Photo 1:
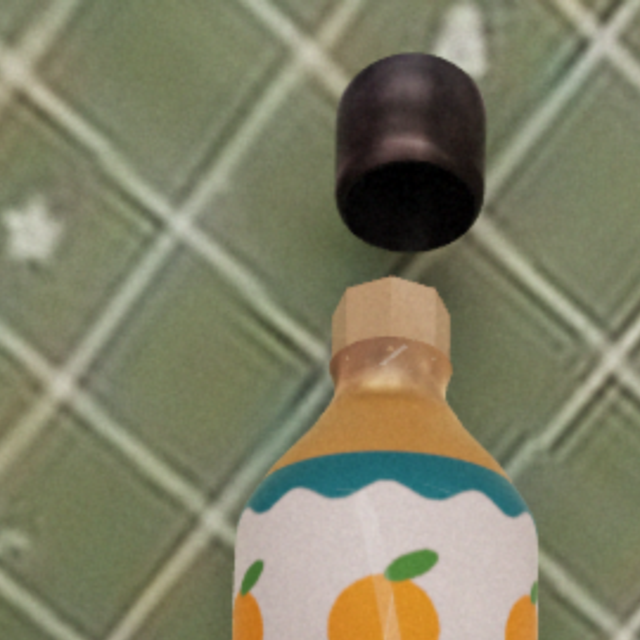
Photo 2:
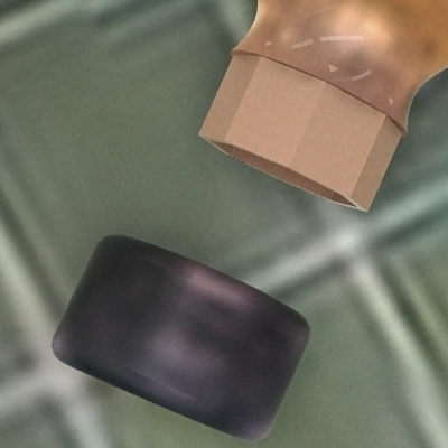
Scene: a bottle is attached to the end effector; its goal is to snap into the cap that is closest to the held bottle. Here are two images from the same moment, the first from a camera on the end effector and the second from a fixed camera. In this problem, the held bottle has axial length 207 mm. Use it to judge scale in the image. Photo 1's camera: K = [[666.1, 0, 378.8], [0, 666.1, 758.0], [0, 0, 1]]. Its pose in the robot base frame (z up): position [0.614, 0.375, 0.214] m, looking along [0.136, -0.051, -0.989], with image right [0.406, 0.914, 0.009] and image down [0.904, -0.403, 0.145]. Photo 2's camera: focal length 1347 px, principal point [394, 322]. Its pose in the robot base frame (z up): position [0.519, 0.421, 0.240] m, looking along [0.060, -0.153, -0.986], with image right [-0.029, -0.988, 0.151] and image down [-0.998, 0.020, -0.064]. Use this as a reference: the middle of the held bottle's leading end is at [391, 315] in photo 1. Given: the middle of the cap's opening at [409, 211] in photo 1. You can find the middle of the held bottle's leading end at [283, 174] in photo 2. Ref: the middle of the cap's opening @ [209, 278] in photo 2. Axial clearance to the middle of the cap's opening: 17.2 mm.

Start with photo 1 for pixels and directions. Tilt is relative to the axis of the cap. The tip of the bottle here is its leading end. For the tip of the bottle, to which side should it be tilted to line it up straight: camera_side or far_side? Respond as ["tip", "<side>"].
["tip", "camera_side"]

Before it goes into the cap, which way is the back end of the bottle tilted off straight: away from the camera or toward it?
The back end is tilted 5.4° toward the camera.

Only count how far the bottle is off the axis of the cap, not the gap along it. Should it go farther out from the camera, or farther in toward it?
Farther in toward the camera, 4.7 mm.

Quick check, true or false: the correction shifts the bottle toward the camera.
True

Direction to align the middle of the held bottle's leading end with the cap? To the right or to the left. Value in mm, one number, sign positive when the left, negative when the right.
-3.3
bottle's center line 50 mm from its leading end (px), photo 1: [385, 555]
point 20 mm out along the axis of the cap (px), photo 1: [407, 318]
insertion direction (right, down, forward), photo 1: [0.02, -0.99, -0.14]
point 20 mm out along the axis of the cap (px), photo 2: [272, 139]
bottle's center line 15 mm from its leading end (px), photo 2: [329, 73]
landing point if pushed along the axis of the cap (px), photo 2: [231, 291]
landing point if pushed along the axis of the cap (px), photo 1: [393, 226]

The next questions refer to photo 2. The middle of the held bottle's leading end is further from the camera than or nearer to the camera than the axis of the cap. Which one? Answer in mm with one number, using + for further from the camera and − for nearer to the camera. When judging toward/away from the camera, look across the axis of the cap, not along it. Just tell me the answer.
4.7
